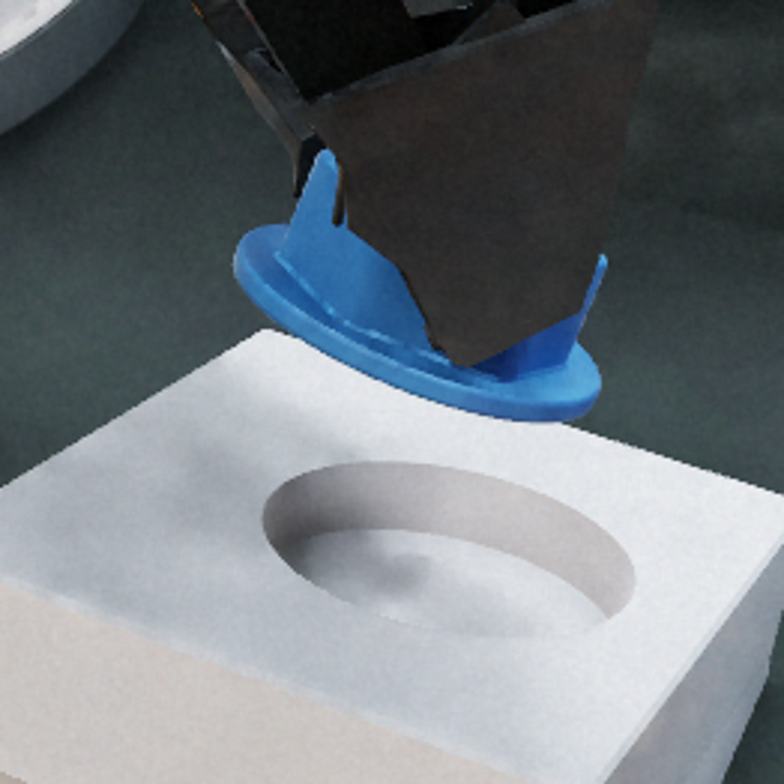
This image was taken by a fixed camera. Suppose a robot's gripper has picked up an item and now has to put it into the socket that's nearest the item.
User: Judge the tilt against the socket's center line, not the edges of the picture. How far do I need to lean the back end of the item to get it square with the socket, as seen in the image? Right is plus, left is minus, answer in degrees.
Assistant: -11°

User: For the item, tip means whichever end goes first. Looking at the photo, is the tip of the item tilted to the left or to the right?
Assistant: To the left.

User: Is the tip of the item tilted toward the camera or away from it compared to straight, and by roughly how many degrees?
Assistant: Toward the camera, 3°

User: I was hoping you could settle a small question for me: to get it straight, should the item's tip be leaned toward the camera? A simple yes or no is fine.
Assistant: No

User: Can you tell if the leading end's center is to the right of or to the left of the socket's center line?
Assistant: Left

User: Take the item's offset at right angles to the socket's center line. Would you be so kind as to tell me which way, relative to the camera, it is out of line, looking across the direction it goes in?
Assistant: Toward the camera

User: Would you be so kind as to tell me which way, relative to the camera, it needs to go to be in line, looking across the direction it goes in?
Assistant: Away from the camera
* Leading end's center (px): [412, 332]
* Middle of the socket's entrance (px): [449, 543]
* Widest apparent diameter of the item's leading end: 388 px
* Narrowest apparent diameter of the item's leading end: 114 px
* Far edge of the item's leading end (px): [423, 280]
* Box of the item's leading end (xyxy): [230, 245, 591, 427]
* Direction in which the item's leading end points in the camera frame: [-0.36, 0.87, 0.33]
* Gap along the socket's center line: 21.5 mm
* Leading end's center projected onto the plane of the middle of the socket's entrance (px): [372, 547]
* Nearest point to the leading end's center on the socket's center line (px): [492, 331]
